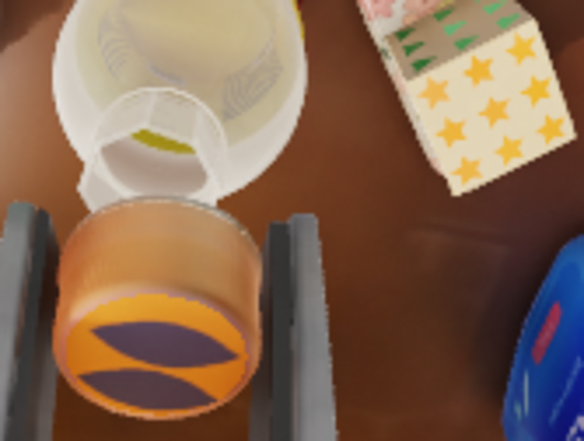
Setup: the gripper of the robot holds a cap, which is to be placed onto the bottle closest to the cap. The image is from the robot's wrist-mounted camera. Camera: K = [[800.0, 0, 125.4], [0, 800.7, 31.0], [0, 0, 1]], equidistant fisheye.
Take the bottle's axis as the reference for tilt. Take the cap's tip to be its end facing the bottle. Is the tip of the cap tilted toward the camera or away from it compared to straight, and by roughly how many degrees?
Toward the camera, 5°
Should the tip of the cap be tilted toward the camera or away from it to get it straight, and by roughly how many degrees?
Away from the camera, 5°
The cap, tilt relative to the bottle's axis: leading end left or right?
left
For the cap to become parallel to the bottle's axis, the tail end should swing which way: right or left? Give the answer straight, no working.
left
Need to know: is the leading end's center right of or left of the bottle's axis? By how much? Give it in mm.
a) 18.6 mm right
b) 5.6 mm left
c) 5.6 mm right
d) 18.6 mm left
c
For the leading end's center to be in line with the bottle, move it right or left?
left
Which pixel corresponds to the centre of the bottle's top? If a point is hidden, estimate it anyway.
(148,188)
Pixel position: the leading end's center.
(160,273)
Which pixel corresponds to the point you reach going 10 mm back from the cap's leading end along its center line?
(158,314)
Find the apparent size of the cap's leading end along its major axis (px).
201
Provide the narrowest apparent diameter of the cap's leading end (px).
150
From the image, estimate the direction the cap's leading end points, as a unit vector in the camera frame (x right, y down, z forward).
[0.07, -0.41, 0.91]
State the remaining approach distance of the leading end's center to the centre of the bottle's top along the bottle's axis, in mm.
25.2 mm
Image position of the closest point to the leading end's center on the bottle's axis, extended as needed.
(129,261)
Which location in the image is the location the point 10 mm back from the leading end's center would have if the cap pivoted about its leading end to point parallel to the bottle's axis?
(153,309)
